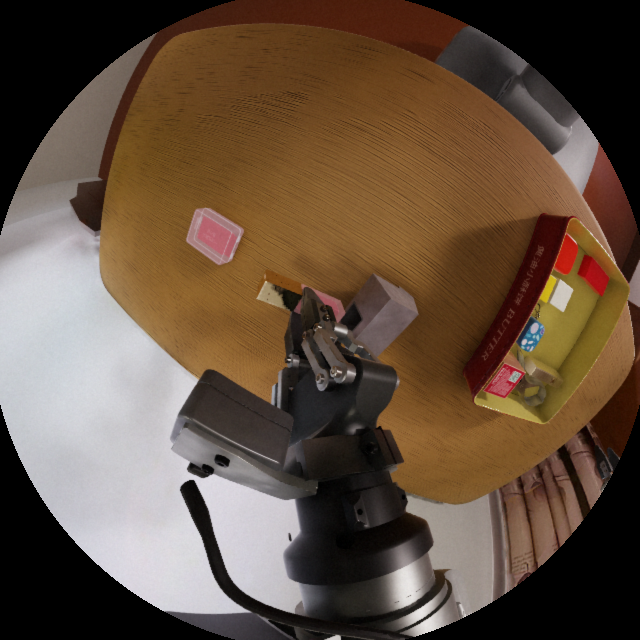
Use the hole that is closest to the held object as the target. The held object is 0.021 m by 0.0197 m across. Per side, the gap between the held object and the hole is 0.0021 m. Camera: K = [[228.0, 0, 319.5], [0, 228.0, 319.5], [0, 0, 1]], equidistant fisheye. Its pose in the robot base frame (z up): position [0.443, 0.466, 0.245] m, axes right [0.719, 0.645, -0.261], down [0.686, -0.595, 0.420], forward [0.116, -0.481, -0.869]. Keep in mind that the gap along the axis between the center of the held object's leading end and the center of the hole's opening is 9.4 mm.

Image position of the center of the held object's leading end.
(337, 313)
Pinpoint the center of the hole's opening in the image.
(350, 319)
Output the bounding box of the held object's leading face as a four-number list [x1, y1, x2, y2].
[330, 300, 346, 327]
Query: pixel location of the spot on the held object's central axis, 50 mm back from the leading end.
(292, 295)
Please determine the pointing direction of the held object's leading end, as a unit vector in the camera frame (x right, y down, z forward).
[0.84, 0.31, 0.45]
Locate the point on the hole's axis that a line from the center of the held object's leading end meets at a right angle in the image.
(342, 316)
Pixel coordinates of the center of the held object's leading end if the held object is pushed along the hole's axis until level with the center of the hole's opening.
(345, 316)
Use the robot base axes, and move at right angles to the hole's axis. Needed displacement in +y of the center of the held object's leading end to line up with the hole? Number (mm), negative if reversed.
+5.3
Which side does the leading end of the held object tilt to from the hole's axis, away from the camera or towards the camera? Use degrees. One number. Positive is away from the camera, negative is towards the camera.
-1
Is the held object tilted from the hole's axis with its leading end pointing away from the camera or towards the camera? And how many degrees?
Towards, 1°
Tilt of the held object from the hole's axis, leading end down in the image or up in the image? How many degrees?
Down, 1°
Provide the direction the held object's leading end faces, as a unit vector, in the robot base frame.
[0.87, 0.14, -0.48]
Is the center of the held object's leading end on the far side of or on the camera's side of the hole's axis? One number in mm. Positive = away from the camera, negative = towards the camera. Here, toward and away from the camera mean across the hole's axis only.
+10.4
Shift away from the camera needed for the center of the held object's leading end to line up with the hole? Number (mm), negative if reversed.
-10.4
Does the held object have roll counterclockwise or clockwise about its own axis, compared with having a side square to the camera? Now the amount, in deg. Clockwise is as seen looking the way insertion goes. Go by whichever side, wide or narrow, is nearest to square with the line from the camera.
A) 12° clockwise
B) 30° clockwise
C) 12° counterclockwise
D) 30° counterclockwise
B
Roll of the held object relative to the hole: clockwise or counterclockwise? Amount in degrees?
0°
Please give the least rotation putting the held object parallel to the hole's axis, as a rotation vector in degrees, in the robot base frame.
[0, 1, 0]
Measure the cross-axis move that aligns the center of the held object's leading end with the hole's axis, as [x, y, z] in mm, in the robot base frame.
[3.8, 5.3, 8.2]
